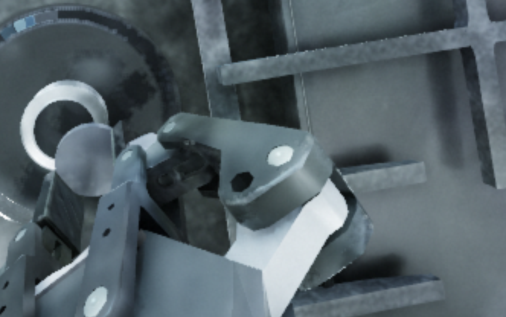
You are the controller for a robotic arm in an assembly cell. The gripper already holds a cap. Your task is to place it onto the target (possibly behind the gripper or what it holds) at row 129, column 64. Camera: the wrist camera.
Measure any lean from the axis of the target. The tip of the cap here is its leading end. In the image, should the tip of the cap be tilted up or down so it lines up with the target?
down

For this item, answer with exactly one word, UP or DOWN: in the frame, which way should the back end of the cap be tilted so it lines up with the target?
UP

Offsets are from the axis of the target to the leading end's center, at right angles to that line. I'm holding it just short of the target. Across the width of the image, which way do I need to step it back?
To the left.

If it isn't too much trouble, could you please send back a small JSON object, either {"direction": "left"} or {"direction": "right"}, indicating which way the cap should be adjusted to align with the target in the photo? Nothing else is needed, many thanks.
{"direction": "left"}

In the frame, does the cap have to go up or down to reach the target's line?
It has to go up in the frame.

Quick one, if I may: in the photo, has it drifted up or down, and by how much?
Down, 11.0 mm
